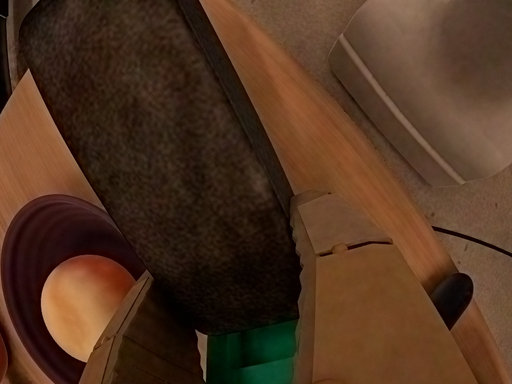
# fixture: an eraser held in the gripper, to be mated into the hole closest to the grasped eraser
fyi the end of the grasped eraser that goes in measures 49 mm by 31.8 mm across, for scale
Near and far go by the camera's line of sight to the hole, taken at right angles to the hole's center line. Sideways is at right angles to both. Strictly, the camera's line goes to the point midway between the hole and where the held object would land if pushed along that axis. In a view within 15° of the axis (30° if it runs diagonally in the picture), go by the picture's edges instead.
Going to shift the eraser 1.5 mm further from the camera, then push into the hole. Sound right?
No. That move goes the wrong way. Tilt the eraser's tail end 2 deg to the right and 10 deg nearer to the camera, pivoting on its leading end. Turn it 6 deg anticlockwise, as seen from its tail end. Move the eraser 1.5 mm nearer to the camera. Then slide it straight in.
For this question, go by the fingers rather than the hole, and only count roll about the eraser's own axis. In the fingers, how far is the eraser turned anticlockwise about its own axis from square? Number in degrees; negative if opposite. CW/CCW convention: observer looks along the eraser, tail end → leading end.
-6
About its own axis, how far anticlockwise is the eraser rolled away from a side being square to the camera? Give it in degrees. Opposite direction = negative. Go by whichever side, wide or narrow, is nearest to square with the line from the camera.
-26
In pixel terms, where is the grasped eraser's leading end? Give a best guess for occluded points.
[264, 298]
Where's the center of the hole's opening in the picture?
[279, 325]
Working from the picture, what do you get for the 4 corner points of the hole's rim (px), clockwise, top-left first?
[226, 309], [327, 280], [346, 341], [227, 370]
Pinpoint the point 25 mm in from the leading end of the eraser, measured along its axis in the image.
[234, 251]
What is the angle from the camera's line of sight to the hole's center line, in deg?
35 deg
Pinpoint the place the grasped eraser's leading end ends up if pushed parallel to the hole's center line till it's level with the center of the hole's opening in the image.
[278, 322]
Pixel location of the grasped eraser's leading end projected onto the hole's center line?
[265, 301]
